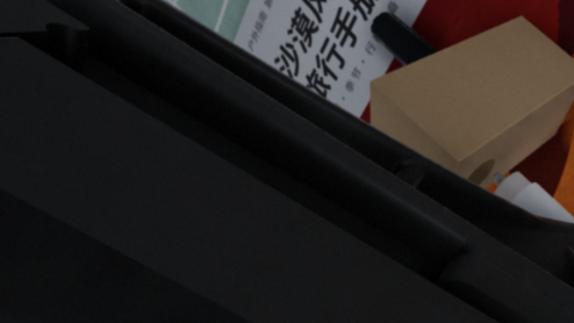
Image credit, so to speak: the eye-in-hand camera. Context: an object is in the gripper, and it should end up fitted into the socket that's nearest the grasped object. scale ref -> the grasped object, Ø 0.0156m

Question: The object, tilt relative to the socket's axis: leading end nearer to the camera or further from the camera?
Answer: Further
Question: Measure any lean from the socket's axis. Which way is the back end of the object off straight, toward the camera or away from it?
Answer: Toward the camera, by 6°.
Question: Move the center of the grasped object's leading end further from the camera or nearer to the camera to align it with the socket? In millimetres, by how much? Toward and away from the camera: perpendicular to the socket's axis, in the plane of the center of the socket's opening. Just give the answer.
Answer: Nearer, 2 mm
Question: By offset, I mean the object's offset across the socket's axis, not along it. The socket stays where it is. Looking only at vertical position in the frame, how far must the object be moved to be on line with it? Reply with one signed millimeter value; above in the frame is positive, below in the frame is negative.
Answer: -5 mm
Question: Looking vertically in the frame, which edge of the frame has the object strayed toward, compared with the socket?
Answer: The top edge
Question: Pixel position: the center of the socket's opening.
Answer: [478, 177]
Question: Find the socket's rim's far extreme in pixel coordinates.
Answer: [482, 181]
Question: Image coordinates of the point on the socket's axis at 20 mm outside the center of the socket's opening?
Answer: [520, 215]
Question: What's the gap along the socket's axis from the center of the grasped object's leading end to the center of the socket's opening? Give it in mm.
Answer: 3 mm
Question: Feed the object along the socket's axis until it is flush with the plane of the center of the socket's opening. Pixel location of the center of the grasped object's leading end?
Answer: [488, 168]
